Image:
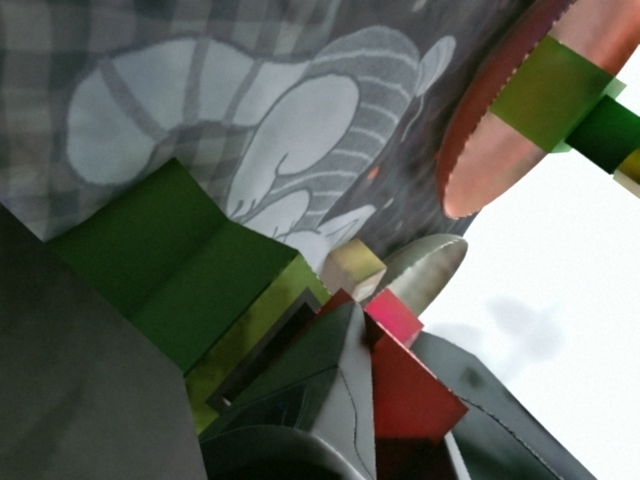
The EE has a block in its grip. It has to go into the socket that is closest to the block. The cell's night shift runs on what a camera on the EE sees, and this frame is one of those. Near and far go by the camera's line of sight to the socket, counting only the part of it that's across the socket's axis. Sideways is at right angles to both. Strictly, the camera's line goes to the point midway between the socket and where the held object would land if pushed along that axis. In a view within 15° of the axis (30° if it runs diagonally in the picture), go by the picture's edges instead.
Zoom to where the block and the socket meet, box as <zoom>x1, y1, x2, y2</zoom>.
<zoom>100, 120, 460, 480</zoom>
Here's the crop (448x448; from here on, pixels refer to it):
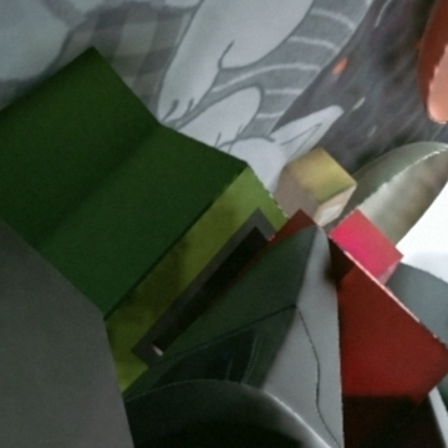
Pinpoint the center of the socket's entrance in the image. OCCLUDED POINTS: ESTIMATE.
[242, 323]
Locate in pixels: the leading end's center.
[298, 300]
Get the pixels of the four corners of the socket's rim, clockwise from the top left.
[255, 225], [317, 304], [229, 414], [149, 346]
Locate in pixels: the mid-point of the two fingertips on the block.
[339, 292]
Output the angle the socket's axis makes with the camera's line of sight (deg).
47
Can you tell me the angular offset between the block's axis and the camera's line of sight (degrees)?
32
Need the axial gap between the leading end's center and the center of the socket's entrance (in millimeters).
9.6
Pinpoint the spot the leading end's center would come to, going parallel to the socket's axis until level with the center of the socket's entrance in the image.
[270, 282]
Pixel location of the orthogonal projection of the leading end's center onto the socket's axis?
[268, 343]
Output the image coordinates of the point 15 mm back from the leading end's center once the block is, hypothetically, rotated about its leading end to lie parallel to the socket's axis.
[347, 332]
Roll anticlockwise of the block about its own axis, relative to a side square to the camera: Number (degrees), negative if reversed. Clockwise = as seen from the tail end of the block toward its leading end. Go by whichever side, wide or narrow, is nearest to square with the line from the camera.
13
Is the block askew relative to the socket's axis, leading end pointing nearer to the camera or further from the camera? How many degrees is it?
19° further
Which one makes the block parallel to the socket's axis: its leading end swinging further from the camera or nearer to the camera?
Nearer
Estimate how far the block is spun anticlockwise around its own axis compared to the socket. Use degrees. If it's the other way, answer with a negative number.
7
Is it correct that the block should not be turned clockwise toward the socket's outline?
No
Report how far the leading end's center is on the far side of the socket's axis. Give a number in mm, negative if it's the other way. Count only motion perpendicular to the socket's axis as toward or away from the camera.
0.4
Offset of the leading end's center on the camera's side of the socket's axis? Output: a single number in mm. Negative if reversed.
-0.4
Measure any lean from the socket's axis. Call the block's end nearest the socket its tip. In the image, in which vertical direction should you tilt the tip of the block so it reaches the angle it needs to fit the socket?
Down
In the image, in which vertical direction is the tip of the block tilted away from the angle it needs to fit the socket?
Up
